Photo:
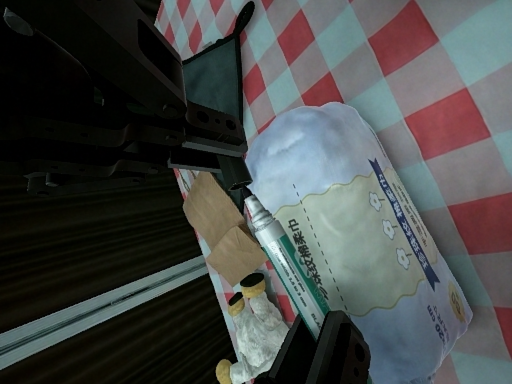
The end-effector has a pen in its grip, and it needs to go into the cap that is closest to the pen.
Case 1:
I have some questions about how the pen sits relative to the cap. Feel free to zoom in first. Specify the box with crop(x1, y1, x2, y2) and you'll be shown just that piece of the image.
crop(190, 140, 290, 240)
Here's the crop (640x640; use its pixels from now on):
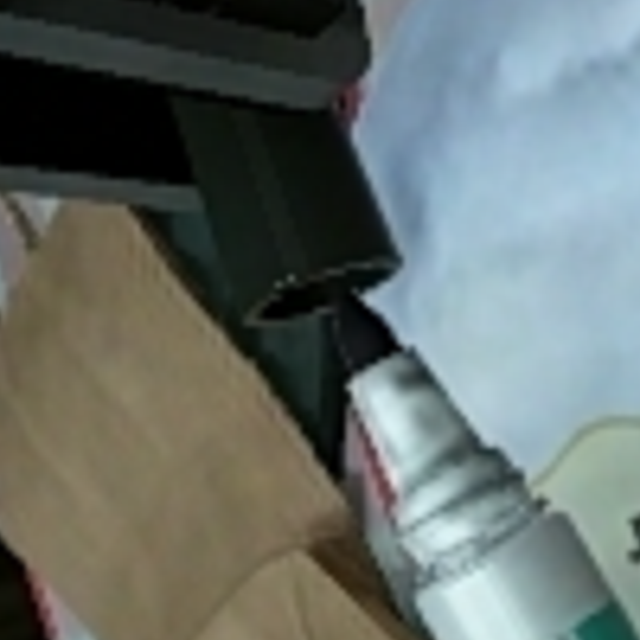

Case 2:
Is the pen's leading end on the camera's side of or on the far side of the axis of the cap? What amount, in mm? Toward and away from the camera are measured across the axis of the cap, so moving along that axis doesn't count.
Hard to tell from this view: probably between 13.0 mm to the camera's side and 1.0 mm to the camera's side. I'd look again from closer, or from another side.

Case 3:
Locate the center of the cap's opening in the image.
[323, 293]

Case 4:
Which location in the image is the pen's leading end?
[340, 296]

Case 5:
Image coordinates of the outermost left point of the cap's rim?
[259, 317]

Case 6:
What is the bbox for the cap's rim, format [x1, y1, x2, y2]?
[259, 265, 386, 320]

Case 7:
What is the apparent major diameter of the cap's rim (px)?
135 px

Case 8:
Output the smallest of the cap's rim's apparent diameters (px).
29 px

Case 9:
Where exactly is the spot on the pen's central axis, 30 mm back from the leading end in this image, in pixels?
[506, 583]

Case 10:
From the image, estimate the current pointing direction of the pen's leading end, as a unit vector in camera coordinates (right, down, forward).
[-0.50, -0.85, 0.14]

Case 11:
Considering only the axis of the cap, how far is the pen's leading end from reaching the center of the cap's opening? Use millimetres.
1.5 mm

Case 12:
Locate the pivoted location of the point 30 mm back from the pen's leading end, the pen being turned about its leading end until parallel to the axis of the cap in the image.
[458, 607]

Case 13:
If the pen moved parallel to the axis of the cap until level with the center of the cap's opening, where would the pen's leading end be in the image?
[334, 281]
